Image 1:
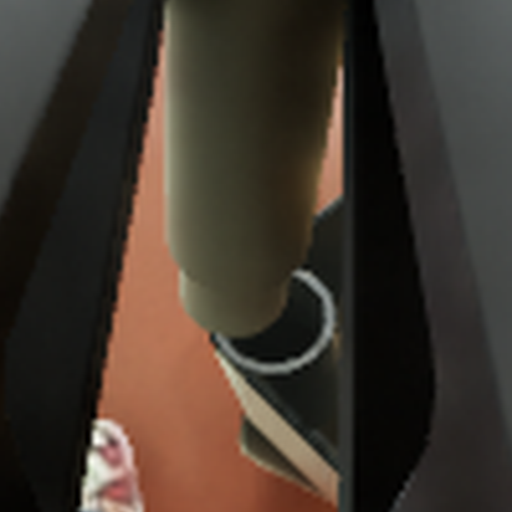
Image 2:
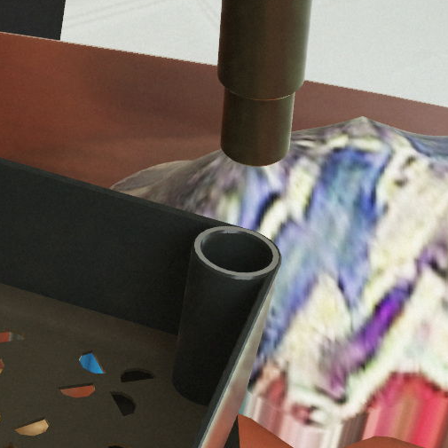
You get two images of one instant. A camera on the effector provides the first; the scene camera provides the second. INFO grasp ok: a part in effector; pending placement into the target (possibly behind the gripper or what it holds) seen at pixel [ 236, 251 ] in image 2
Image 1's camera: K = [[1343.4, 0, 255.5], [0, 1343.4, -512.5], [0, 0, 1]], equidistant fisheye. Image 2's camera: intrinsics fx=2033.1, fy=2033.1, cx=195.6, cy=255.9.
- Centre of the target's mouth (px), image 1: (273, 318)
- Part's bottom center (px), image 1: (233, 292)
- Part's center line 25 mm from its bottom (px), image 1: (240, 204)
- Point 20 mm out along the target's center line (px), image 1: (259, 263)
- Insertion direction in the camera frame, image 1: [0.10, 0.84, 0.53]
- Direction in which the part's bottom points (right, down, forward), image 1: [-0.05, 0.85, 0.52]
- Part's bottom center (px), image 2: (254, 147)
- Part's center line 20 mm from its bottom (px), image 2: (261, 63)
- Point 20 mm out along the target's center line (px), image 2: (254, 167)
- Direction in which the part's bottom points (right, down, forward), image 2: [-0.05, 0.76, 0.65]
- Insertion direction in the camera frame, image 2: [-0.16, 0.81, 0.56]
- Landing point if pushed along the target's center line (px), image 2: (236, 235)
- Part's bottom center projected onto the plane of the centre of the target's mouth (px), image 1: (250, 348)
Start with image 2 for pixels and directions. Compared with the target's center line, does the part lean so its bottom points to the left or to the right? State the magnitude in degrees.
Right, 6 degrees
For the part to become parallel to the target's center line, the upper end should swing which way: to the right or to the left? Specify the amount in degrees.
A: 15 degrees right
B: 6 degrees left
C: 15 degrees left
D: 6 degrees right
D
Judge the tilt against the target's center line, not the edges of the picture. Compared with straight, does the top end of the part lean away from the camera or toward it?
toward
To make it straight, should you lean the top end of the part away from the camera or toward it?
away
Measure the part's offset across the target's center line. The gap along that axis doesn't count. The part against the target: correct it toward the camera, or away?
toward the camera
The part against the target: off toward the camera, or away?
away
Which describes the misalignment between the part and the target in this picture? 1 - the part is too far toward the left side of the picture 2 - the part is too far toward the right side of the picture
1
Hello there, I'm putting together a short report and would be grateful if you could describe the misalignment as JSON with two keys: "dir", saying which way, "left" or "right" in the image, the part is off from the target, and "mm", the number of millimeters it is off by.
{"dir": "left", "mm": 0.7}
